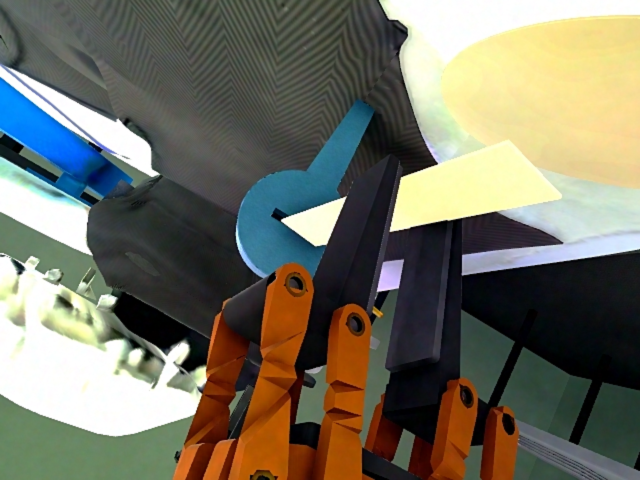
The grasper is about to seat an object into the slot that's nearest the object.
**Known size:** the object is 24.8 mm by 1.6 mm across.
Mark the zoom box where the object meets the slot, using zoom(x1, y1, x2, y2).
zoom(250, 160, 350, 260)
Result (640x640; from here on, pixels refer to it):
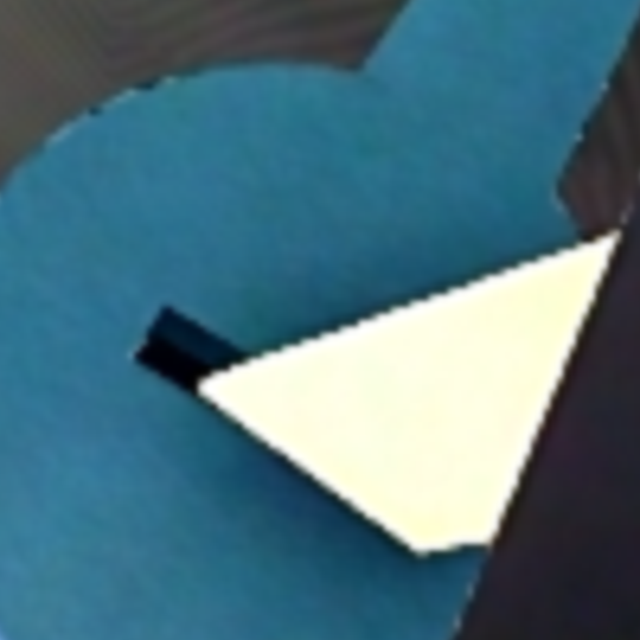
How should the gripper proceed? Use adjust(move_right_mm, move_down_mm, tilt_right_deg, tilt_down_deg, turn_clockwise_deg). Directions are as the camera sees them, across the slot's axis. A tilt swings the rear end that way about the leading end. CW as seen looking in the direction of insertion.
adjust(-1.6, -4.9, -17, 0, -1)
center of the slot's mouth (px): x=289, y=416
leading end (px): x=313, y=466
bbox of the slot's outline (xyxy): [131, 303, 445, 528]
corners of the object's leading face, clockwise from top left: x=206, y=376, x=426, y=538, x=418, y=553, x=197, y=392
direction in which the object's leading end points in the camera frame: [-0.48, 0.10, 0.87]
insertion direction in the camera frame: [-0.20, 0.12, 0.97]
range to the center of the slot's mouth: 25.7 cm
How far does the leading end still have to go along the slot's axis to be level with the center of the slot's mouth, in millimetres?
Can't tell exactly when looking along the axis: probably 0 to 7 mm. A look from the side would help.
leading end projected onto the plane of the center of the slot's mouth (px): x=307, y=472
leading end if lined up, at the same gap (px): x=296, y=410
